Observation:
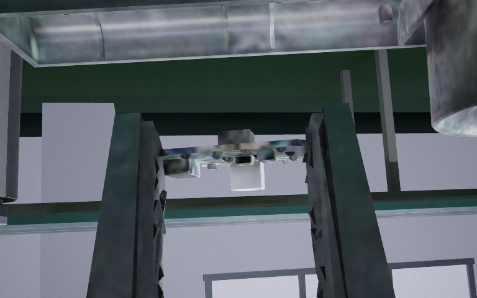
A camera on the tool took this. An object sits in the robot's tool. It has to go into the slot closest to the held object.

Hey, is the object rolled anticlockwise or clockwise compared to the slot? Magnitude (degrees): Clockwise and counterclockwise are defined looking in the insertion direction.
Anticlockwise, 10 deg

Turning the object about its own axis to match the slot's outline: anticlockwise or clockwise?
Clockwise

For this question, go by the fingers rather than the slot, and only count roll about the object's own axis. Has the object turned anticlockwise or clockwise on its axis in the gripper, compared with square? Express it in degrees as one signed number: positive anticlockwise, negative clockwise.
10

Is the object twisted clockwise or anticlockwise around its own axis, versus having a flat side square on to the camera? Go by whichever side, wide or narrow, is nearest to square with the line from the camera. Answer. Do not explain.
Anticlockwise

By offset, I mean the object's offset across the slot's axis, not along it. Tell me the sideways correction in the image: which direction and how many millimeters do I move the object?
Left, 3.5 mm

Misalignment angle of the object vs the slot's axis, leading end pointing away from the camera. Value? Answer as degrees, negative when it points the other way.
-1

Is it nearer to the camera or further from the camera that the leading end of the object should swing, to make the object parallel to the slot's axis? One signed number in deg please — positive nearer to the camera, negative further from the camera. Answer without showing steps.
-1

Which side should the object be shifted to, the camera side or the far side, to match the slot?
The far side, 11.2 mm.

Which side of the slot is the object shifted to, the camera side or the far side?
The camera side, 11.2 mm.

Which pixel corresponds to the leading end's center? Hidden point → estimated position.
(236, 133)

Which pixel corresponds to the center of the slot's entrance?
(214, 33)

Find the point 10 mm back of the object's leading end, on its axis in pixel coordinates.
(238, 185)

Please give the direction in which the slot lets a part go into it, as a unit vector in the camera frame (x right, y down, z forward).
[-0.05, -0.98, 0.17]

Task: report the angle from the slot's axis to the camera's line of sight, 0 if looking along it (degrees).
68 deg

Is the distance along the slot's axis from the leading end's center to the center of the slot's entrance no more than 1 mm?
No

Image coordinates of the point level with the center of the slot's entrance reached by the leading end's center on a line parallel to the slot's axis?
(230, 11)
